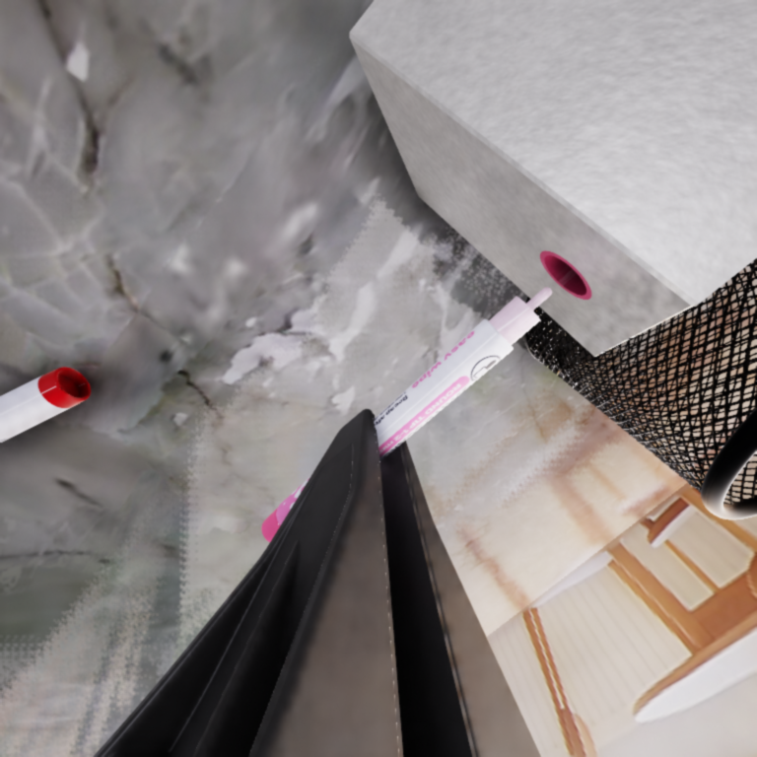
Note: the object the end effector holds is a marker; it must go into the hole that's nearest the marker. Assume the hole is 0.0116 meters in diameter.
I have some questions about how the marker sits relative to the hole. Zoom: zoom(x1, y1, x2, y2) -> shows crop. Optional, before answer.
zoom(380, 190, 600, 410)
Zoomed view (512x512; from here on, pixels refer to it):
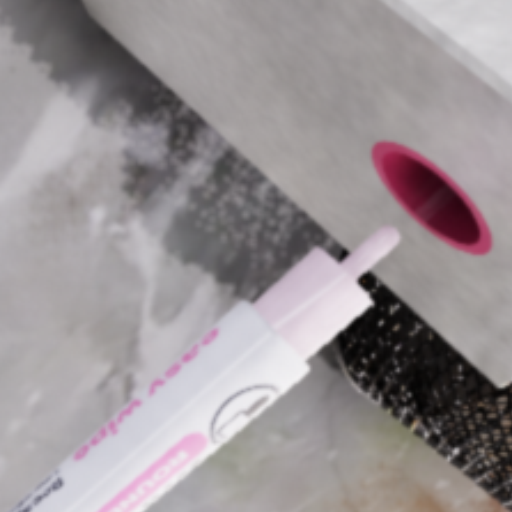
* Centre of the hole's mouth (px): (429, 199)
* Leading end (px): (396, 229)
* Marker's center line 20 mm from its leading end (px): (234, 370)
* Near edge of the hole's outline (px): (447, 182)
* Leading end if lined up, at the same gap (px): (401, 224)
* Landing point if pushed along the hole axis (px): (423, 204)

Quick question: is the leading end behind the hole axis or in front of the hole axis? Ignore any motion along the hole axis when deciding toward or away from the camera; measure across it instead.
Behind

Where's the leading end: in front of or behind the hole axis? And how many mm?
2.1 mm behind

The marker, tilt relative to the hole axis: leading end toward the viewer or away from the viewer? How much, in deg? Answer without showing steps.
6 deg toward

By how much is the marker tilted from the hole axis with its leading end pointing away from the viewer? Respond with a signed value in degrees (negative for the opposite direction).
-6
